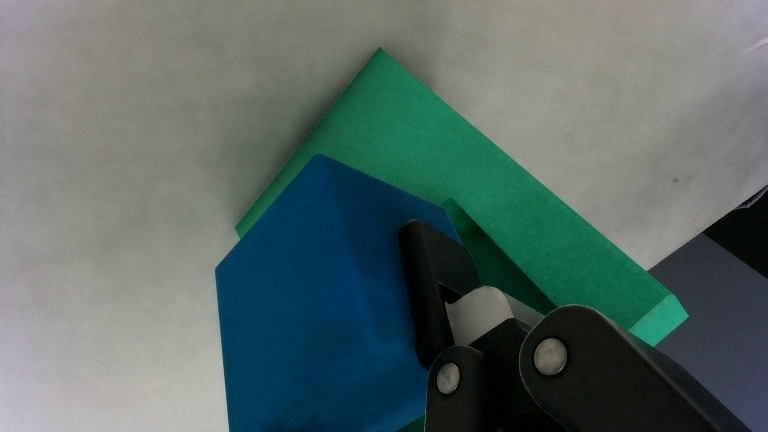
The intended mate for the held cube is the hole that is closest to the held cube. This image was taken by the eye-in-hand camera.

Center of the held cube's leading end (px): (416, 319)
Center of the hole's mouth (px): (440, 309)
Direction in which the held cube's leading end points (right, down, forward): [0.70, 0.26, 0.67]

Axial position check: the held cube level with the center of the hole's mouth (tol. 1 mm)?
No
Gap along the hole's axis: 8.4 mm
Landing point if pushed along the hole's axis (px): (430, 322)
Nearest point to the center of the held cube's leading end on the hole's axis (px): (427, 306)
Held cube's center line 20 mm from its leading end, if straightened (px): (376, 311)

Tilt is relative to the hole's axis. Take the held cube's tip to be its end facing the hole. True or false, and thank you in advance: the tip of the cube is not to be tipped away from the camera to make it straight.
False

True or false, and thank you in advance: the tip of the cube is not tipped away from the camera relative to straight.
True

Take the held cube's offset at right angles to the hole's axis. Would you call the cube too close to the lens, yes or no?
No

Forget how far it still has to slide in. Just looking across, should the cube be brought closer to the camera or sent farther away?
closer

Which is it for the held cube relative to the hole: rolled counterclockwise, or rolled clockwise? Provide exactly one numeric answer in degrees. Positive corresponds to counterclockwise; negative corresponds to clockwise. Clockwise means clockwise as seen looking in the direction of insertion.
-12

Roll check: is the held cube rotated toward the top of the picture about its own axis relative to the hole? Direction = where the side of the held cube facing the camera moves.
No
